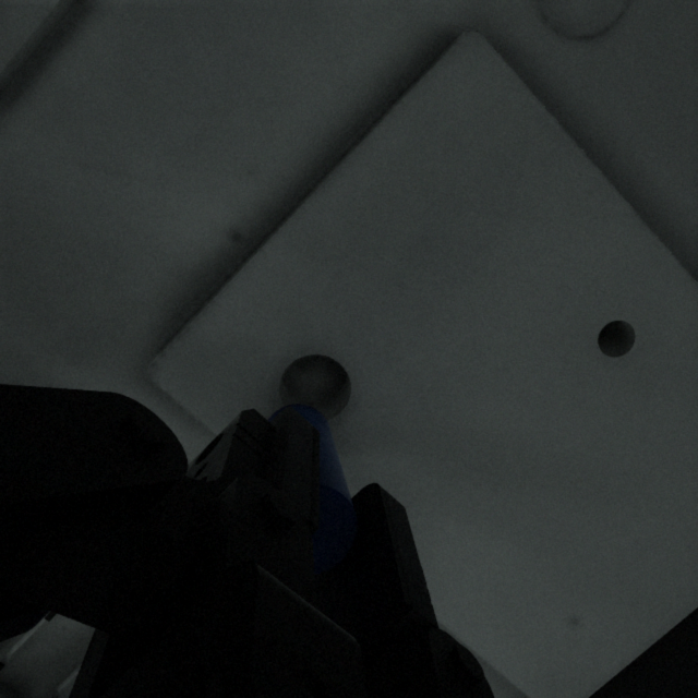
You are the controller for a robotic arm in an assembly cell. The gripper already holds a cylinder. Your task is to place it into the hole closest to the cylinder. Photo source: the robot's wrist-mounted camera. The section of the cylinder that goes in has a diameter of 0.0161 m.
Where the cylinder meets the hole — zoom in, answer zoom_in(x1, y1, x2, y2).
zoom_in(160, 330, 390, 560)
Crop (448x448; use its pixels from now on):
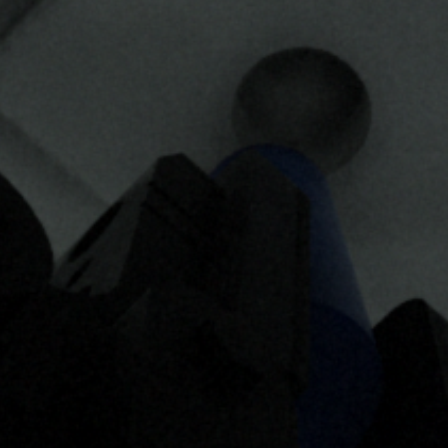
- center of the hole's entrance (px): (301, 114)
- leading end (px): (265, 206)
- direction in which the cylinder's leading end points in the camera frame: [-0.13, -0.19, 0.97]
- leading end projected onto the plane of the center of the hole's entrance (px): (266, 192)
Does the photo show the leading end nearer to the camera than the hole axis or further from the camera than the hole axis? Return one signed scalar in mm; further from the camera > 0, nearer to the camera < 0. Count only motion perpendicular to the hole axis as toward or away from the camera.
10.0
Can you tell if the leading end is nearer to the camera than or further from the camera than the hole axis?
further
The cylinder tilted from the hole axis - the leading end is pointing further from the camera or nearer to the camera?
further
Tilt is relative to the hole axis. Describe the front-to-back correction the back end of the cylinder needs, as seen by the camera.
Leaning away from the camera
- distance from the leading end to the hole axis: 10.9 mm
